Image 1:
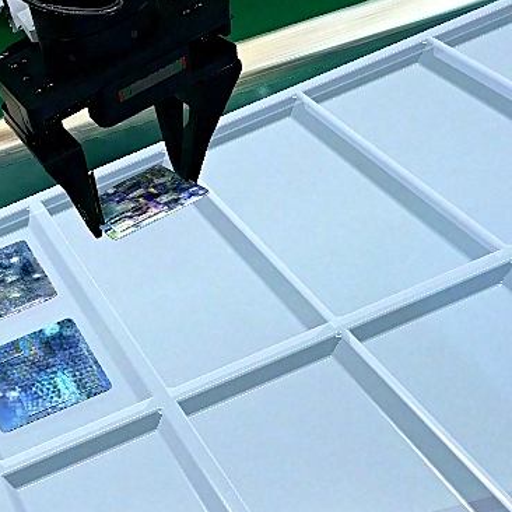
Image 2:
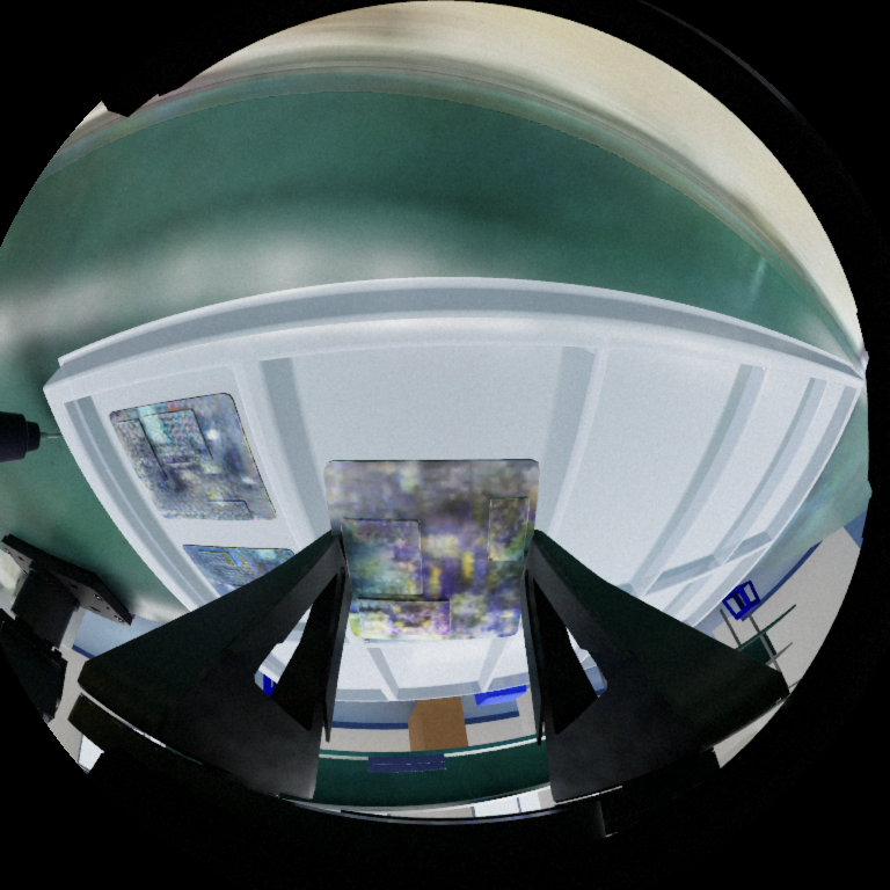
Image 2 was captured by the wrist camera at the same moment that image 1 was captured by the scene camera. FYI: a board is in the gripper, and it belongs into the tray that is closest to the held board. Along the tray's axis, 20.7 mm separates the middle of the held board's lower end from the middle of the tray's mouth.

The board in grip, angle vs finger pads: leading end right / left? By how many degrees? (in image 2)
Can't tell exactly from this view: somewhere between 19° left and 12° right. A closer look or another angle would help.

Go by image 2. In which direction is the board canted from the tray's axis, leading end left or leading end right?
Right

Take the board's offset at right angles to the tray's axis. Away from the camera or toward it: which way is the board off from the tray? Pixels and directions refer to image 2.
toward

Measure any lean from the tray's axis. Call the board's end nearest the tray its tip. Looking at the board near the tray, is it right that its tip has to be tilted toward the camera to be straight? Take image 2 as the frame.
Yes

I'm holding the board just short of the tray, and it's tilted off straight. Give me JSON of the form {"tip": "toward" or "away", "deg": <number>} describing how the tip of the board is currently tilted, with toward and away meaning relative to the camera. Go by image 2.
{"tip": "away", "deg": 20}
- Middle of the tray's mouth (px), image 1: [166, 253]
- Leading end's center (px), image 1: [138, 200]
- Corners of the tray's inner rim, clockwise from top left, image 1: [39, 200], [164, 148], [331, 321], [168, 390]
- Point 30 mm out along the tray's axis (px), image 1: [167, 213]
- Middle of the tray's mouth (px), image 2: [437, 561]
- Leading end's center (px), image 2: [433, 565]
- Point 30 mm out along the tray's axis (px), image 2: [446, 629]
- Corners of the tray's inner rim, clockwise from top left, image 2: [257, 360], [600, 347], [512, 630], [363, 644]
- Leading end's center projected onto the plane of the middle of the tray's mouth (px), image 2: [427, 515]
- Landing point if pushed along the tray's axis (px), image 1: [138, 227]

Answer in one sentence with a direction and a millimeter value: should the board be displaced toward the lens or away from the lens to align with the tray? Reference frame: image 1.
It should be displaced 23.2 mm toward the lens.

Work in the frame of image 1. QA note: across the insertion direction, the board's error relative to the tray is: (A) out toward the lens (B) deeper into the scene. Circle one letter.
B
